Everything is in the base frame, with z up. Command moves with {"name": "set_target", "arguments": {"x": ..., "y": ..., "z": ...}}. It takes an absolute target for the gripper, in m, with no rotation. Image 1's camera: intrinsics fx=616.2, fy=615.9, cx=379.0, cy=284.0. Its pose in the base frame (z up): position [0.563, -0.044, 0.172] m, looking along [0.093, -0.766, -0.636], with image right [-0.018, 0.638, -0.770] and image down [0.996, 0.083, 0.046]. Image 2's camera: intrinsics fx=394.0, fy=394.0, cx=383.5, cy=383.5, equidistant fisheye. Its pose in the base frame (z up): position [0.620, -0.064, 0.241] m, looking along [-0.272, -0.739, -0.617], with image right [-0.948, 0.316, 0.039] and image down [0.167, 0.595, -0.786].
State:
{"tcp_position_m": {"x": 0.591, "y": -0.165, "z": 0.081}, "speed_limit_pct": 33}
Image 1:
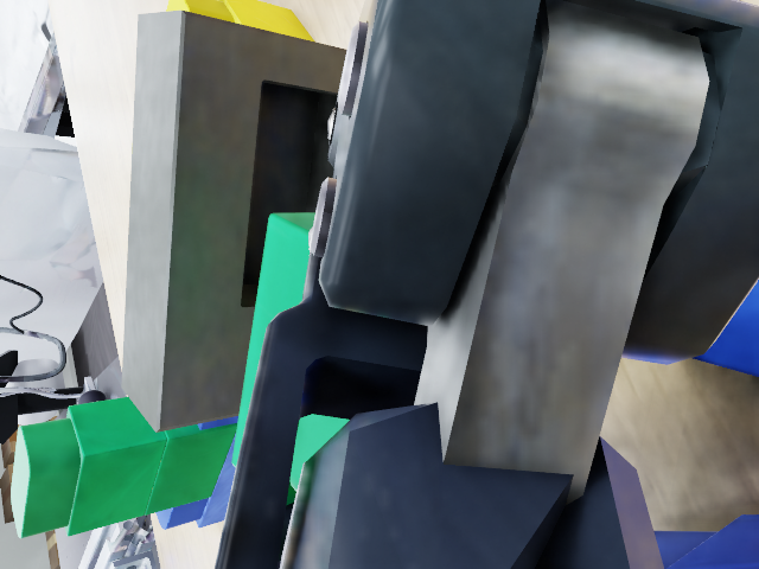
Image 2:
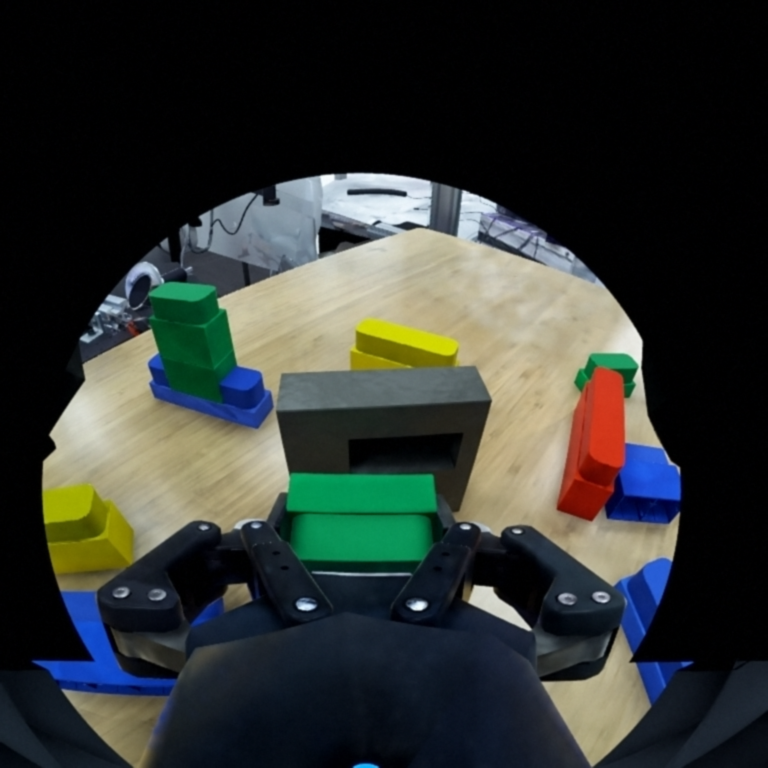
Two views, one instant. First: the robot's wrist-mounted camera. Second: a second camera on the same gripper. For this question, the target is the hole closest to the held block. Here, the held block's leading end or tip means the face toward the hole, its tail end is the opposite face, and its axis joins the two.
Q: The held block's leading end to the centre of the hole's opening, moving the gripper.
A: {"name": "set_target", "arguments": {"x": 0.557, "y": -0.195, "z": 0.063}}
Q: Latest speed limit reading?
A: 33%
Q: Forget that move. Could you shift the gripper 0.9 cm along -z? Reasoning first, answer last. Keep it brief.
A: Now at {"x": 0.591, "y": -0.165, "z": 0.081}
Move by {"x": 0.000, "y": 0.000, "z": -0.009}
x: 0.591 + 0.000 = 0.591
y: -0.165 + 0.000 = -0.165
z: 0.081 - 0.009 = 0.072
=> {"name": "set_target", "arguments": {"x": 0.591, "y": -0.165, "z": 0.072}}
